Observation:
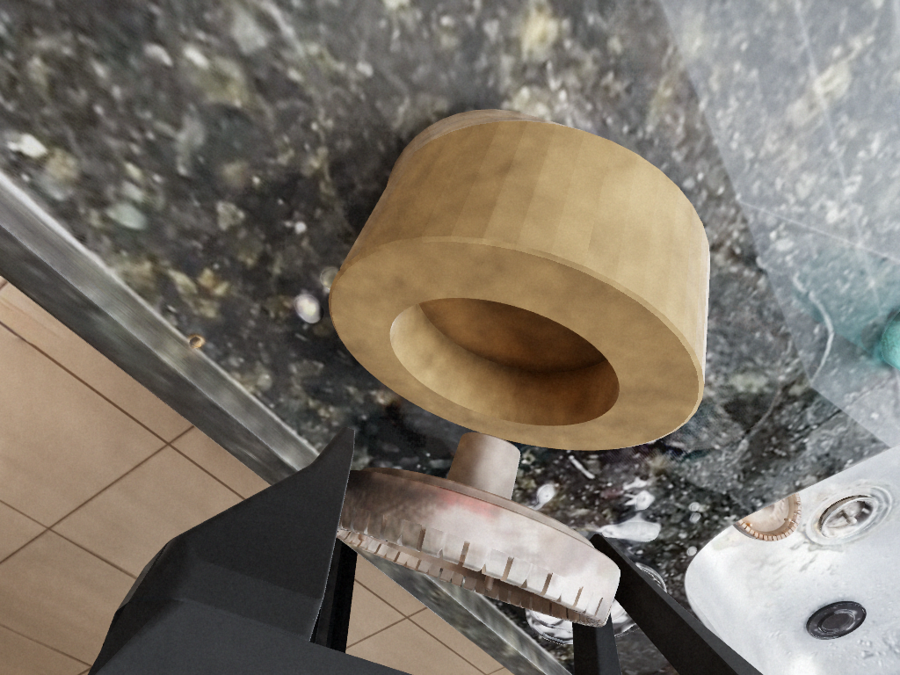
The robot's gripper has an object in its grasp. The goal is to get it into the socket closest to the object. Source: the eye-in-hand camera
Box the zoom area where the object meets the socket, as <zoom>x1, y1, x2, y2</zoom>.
<zoom>290, 210, 750, 670</zoom>
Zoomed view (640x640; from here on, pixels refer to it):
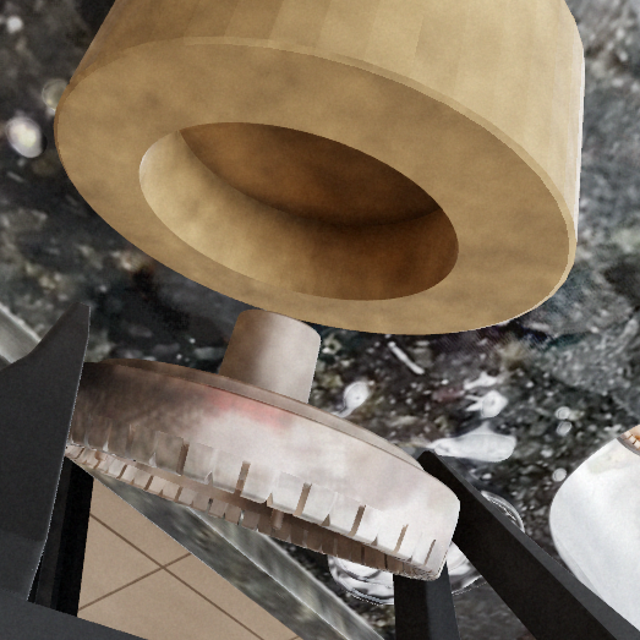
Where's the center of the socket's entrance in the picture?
(289,225)
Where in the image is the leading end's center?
(279,327)
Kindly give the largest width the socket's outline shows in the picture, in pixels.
330 px
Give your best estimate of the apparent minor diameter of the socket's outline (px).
156 px
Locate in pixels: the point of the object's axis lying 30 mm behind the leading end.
(240,465)
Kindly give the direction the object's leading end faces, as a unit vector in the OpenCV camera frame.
[0.30, -0.82, 0.48]
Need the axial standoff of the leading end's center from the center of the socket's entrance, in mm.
20.6 mm
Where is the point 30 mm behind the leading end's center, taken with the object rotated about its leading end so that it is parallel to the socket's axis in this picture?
(240,465)
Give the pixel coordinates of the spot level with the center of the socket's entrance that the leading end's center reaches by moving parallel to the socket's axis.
(302,247)
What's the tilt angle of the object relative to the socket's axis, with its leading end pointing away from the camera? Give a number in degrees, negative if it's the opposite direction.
-1
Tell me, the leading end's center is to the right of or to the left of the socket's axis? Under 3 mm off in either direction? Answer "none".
right
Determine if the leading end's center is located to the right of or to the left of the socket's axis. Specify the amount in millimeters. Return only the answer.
right, 4.3 mm
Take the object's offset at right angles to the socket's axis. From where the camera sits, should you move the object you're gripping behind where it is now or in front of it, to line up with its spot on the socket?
In front
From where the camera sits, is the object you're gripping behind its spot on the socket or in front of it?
Behind
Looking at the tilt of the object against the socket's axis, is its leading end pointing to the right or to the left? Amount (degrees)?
0°
